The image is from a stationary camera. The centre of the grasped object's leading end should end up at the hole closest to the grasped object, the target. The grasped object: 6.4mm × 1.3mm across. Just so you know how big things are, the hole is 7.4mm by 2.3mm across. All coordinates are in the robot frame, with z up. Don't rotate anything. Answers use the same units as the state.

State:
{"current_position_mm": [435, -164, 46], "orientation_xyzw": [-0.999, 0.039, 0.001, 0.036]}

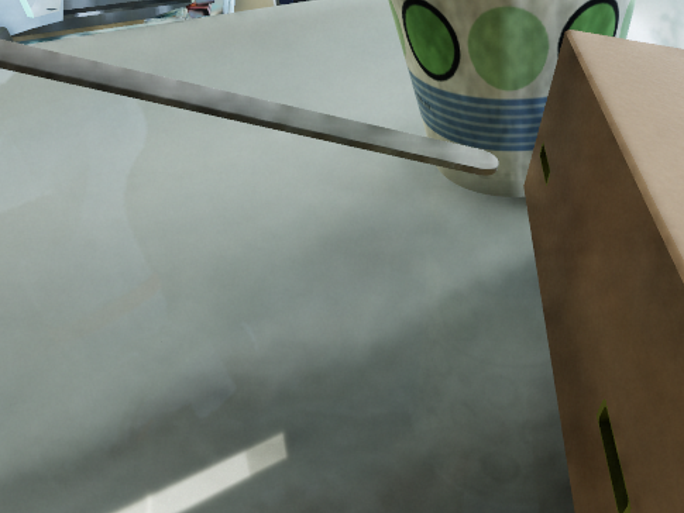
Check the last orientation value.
[-0.999, 0.039, 0.001, 0.036]
